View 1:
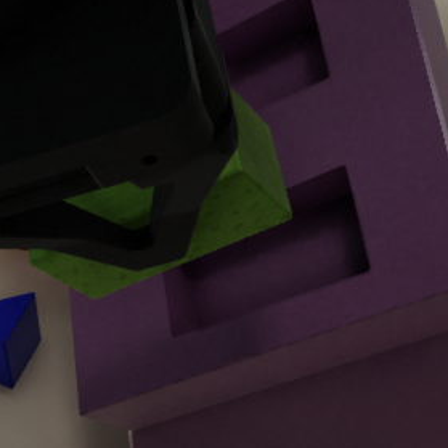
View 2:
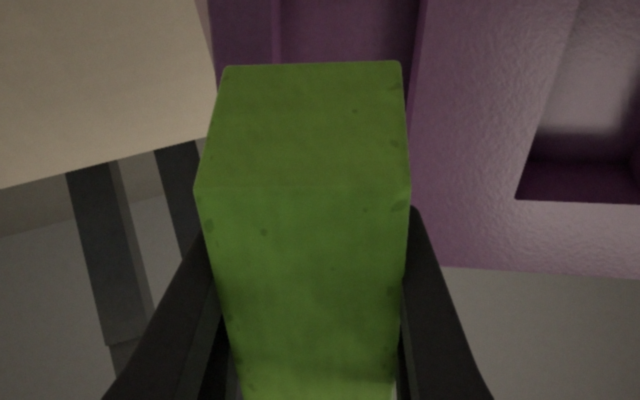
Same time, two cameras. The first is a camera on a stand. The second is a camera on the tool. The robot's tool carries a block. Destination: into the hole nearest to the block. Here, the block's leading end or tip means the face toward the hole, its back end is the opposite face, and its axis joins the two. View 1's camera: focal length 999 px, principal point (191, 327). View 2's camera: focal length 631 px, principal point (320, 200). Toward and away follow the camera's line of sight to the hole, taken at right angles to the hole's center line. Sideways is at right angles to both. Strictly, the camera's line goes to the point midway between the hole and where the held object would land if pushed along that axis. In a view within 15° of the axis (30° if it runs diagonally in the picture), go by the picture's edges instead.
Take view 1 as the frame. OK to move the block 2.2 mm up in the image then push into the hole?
Not yet. Tilt the block's back end 3.6° down in the image, pivoting on its leading end. Twist it 3.3° clockwise, as seen from its back end. Then make that move, and slide it straight in.
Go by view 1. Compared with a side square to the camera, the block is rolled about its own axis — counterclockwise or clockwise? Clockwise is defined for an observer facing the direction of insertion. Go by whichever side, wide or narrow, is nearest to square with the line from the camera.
Clockwise
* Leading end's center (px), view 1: (180, 217)
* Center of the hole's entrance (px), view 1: (256, 255)
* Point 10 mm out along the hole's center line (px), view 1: (239, 244)
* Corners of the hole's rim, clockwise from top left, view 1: (158, 242), (348, 162), (370, 270), (171, 342)
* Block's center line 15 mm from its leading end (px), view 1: (149, 194)
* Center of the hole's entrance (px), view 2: (342, 82)
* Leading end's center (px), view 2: (317, 198)
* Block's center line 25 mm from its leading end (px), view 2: (310, 311)
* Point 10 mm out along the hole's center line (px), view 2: (340, 107)
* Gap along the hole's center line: 40.7 mm
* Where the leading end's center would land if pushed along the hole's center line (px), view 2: (330, 81)
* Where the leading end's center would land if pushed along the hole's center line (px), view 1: (257, 264)
